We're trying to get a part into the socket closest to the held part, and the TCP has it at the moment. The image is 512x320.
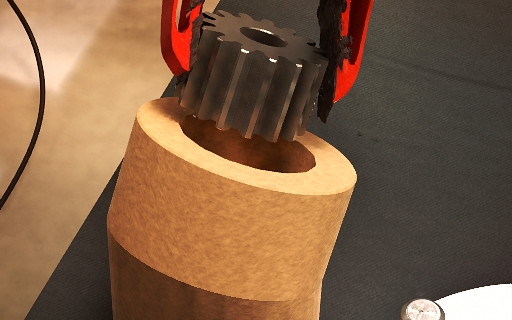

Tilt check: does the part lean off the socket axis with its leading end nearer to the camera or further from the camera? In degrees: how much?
further, 1.2 degrees
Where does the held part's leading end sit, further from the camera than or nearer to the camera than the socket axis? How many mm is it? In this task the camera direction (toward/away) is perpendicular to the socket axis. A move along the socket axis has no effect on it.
further, 6.6 mm
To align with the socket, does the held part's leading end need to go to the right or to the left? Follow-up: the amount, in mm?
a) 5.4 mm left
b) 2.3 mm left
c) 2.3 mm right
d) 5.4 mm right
d
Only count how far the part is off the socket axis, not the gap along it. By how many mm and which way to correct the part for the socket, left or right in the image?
5.4 mm right
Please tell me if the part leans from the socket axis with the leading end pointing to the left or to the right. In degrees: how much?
left, 0.8 degrees
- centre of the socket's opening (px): (248,142)
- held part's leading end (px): (238,112)
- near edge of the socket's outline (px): (241,164)
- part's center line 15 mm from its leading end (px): (253,68)
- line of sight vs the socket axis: 71.8 degrees
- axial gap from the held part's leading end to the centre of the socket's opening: 6.1 mm
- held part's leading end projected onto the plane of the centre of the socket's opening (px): (233,130)
